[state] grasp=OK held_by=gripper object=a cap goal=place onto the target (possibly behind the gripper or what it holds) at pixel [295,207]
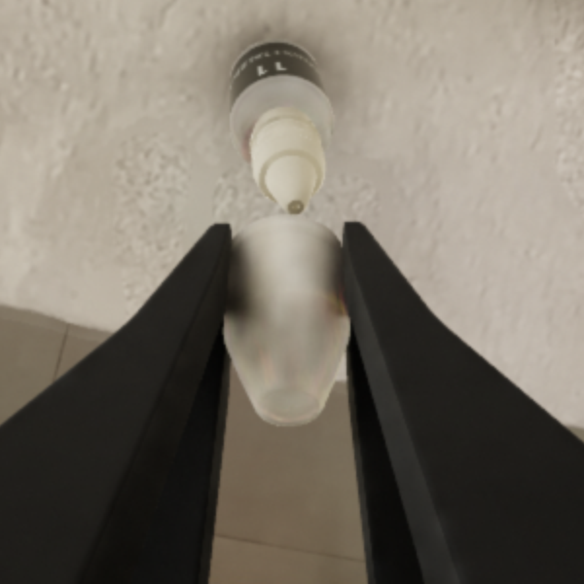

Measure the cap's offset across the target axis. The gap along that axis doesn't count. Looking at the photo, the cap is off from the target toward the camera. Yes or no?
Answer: No
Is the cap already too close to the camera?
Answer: No
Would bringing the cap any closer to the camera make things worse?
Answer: No
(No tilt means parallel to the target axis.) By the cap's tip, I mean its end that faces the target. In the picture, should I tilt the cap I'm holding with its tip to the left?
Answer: Yes
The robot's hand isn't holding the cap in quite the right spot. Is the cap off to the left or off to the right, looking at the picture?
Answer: It's off to the left.
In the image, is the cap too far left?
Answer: Yes
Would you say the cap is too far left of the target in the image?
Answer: Yes
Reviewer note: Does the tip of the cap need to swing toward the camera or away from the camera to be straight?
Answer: The tip needs to swing 10.0° away from the camera.
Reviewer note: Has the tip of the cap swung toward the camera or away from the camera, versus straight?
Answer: The tip has swung 10.0° toward the camera.
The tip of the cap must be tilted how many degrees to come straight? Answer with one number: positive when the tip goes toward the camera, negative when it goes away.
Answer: -10.0°
